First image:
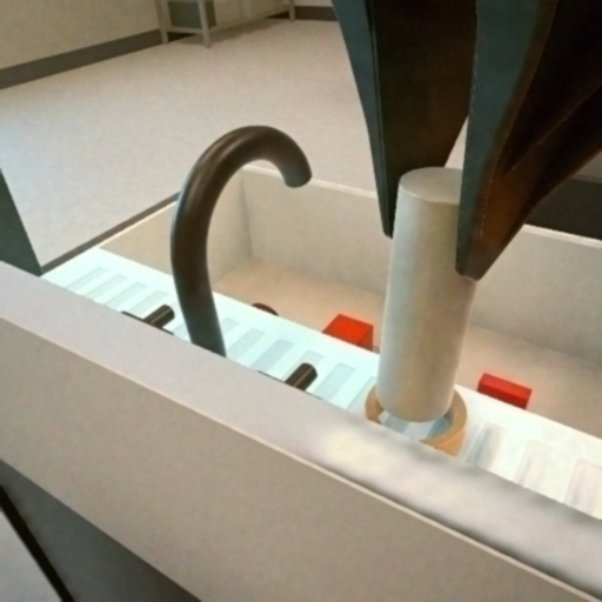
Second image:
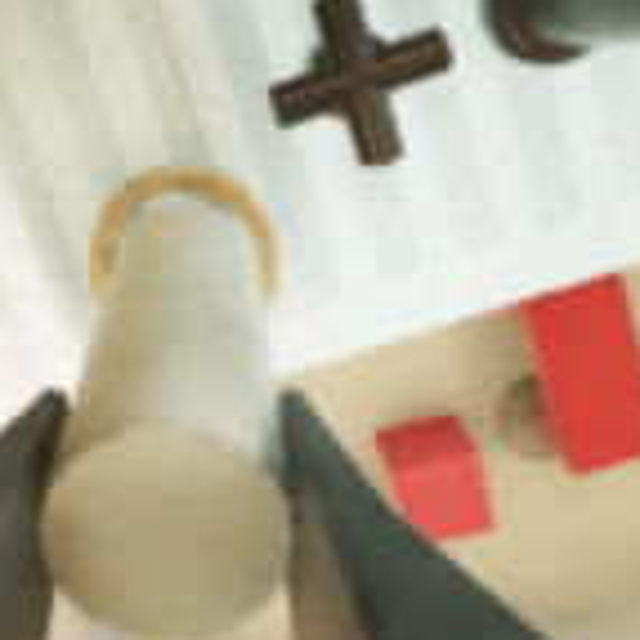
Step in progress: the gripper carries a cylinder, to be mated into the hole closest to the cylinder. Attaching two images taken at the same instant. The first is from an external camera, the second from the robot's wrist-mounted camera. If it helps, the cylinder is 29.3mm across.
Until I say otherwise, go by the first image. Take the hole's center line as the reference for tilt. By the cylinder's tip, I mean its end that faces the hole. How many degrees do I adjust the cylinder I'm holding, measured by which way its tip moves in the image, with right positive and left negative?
3°
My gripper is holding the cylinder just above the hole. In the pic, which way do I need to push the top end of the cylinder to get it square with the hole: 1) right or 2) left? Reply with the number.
2
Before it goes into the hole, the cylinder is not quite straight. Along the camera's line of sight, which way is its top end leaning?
Away from the camera
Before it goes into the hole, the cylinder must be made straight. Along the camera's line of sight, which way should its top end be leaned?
Toward the camera
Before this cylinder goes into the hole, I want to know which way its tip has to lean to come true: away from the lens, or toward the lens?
Away from the lens
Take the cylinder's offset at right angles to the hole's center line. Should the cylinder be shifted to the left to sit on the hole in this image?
No
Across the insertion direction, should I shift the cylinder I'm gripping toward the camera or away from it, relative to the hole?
I should shift it away from the camera.
